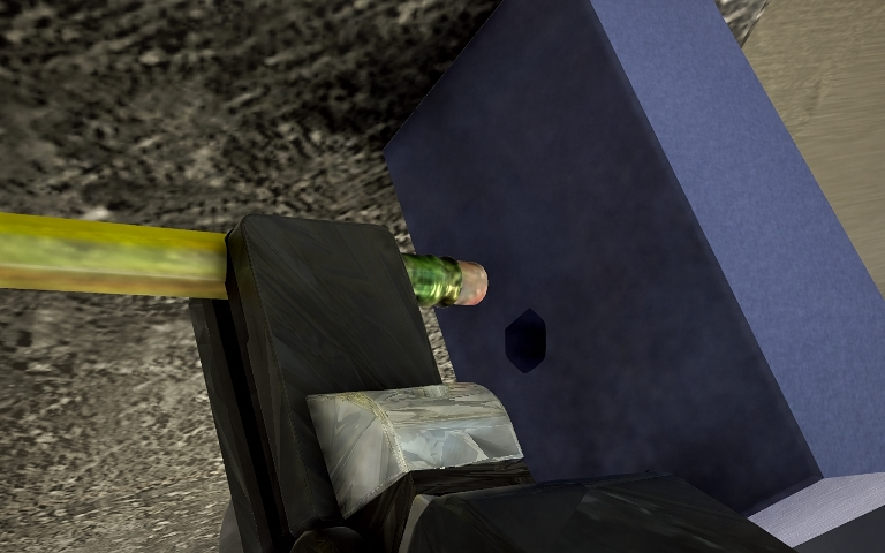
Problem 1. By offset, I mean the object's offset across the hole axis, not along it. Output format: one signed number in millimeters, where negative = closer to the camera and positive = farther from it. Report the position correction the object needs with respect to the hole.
8
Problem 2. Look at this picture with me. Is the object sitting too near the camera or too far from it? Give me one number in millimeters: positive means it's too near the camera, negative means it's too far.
+8 mm
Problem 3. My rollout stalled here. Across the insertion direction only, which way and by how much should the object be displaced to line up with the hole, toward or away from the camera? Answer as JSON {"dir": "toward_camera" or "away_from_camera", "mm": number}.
{"dir": "away_from_camera", "mm": 8}
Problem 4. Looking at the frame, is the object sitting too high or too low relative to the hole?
Too high
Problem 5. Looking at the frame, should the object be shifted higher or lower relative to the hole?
Lower
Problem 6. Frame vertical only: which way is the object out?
Toward the top
